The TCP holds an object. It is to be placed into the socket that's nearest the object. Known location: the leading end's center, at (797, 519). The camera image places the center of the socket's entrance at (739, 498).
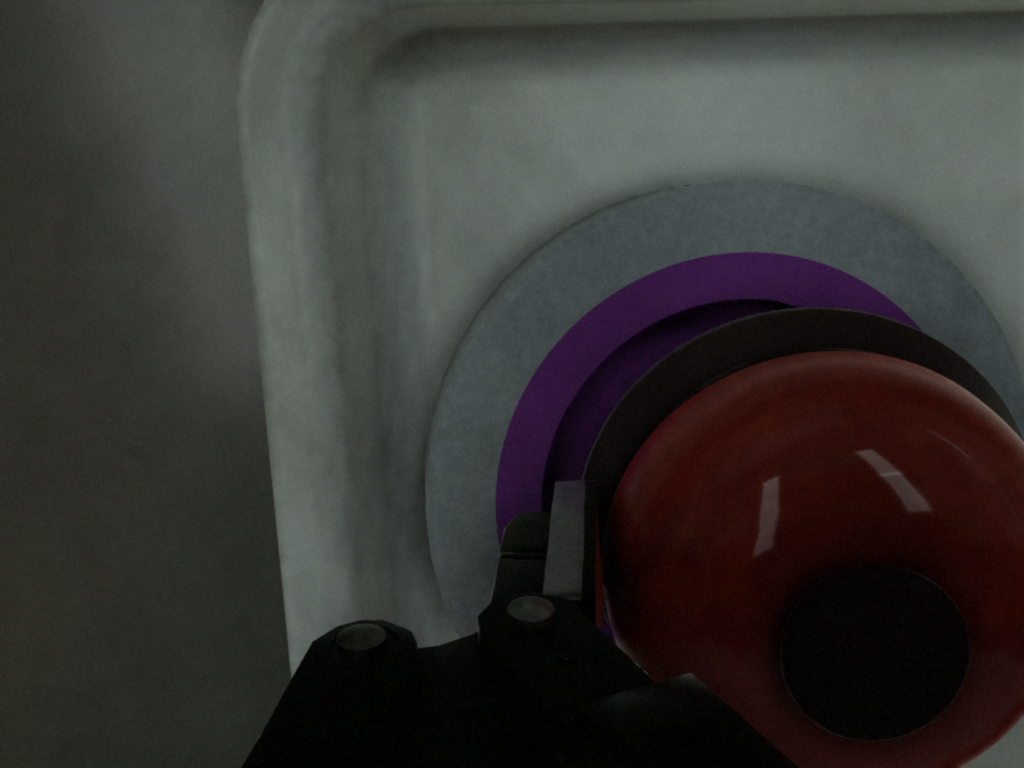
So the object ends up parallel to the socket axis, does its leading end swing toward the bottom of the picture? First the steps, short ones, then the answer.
Leading end at (797, 519)
30 mm back along its center line: (841, 609)
If it were straight, that would be at (880, 583)
The difference has a component of 25.5 px toward the bottom of the picture
At about 7.11 px/mm, that's 25.5 / 7.11 = 3.6 mm
Its back end leans asin(3.6 / 30) = 7° that way, so its leading end points toward the top of the picture
Final answer: yes
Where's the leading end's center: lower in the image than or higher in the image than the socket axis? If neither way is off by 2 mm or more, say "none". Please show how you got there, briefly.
Leading end at (797, 519), socket at (739, 498)
Gap along the axis ≈ 22.7 mm
Pushed straight in, it lands at (752, 484)
Its miss has a component of 13.1 px toward the top of the picture
Scale that way ≈ 5.27 px/mm
Offset = 13.1 / 5.27 = 2.5 mm
Final answer: higher
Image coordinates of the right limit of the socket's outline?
(930, 492)
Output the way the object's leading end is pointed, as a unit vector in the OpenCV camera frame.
[0.07, -0.27, 0.96]
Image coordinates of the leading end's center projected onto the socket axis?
(783, 535)
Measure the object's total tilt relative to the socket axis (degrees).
12
